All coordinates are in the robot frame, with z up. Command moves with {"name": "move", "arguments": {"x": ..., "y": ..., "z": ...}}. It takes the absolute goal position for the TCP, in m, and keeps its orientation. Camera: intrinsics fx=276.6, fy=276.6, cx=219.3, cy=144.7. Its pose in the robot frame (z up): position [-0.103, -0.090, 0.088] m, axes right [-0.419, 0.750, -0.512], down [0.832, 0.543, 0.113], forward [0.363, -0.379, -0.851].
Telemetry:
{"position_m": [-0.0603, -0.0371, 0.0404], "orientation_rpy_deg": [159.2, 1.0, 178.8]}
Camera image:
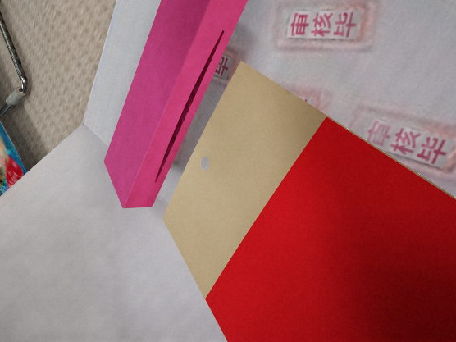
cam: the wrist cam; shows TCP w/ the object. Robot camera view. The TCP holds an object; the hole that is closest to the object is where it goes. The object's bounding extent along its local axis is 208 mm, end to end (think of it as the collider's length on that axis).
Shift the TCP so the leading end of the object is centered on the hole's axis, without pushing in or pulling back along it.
{"name": "move", "arguments": {"x": -0.0654, "y": -0.0365, "z": 0.0389}}
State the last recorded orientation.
[159.2, 1.0, 178.8]
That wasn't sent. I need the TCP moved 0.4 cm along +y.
{"name": "move", "arguments": {"x": -0.0603, "y": -0.0331, "z": 0.0404}}
